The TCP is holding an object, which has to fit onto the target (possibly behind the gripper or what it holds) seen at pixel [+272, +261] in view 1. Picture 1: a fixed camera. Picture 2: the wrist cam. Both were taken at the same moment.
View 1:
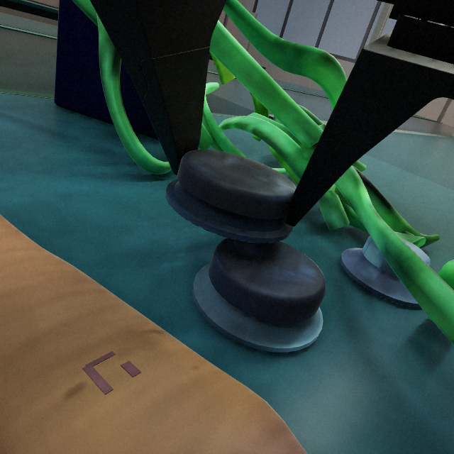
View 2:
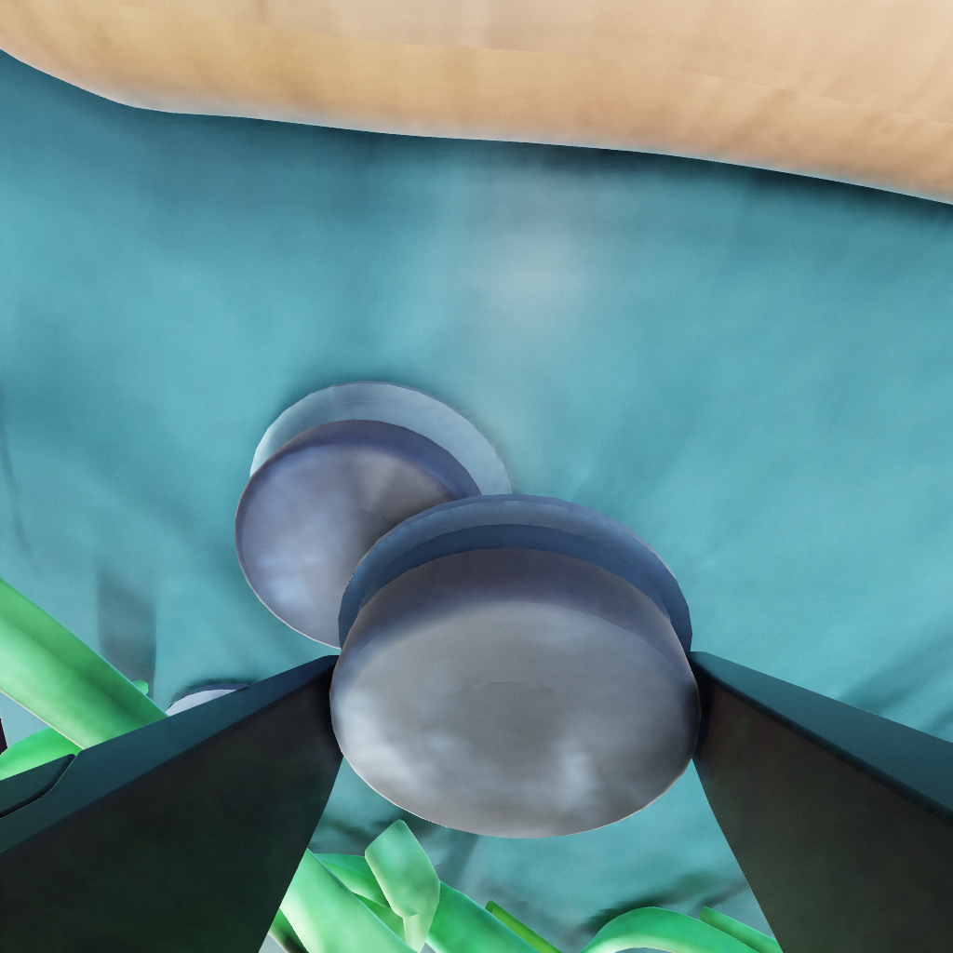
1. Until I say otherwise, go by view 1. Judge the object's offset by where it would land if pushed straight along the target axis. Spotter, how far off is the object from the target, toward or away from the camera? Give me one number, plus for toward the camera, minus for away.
-15.5 mm

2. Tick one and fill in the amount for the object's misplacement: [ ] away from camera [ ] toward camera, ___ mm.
Away from camera, 15.5 mm

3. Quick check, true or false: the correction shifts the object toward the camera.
True

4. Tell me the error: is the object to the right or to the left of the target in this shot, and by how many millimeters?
To the left, 23.6 millimeters
